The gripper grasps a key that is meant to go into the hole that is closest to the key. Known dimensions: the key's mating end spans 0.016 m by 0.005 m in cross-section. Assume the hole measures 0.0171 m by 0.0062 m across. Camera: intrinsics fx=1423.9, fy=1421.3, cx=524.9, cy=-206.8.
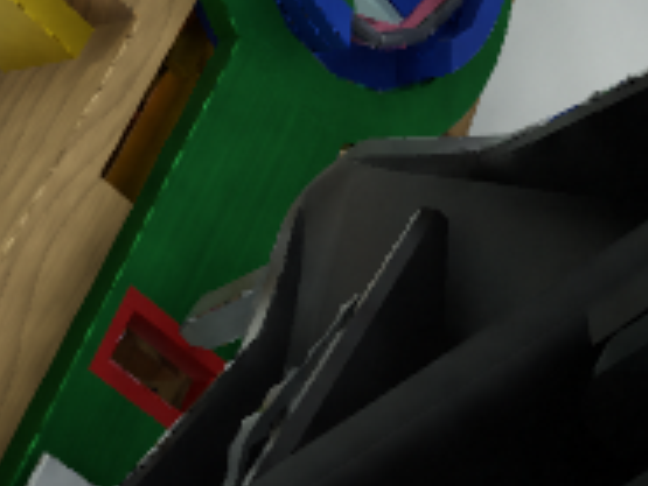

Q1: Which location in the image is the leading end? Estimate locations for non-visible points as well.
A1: [214, 361]
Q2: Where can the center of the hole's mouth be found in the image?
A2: [165, 369]
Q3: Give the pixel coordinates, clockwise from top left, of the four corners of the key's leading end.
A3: [185, 312], [255, 390], [243, 410], [172, 331]
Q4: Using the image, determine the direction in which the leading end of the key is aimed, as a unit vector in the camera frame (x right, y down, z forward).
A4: [-0.75, 0.48, 0.46]
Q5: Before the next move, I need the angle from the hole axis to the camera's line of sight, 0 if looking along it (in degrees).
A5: 41 degrees
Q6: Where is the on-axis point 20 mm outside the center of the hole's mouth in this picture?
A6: [270, 368]
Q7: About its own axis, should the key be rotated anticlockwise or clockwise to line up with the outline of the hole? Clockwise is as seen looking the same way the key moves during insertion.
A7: anticlockwise
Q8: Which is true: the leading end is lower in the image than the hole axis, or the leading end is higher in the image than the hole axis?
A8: higher
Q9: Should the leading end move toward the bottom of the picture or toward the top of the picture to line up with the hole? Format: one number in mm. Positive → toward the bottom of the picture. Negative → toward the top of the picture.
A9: 0.9
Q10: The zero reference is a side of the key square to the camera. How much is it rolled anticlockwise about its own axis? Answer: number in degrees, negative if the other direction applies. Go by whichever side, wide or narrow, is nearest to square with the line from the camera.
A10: 28
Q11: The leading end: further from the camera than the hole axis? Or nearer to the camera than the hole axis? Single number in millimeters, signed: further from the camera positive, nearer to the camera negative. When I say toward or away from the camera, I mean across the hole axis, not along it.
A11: -3.0
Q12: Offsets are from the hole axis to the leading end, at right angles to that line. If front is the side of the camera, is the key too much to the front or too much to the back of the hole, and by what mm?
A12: Too much to the front, 3.0 mm.
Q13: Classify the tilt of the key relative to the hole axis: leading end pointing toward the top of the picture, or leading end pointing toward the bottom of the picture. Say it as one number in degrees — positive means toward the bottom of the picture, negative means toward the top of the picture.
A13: 15
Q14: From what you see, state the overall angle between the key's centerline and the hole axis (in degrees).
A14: 16 degrees
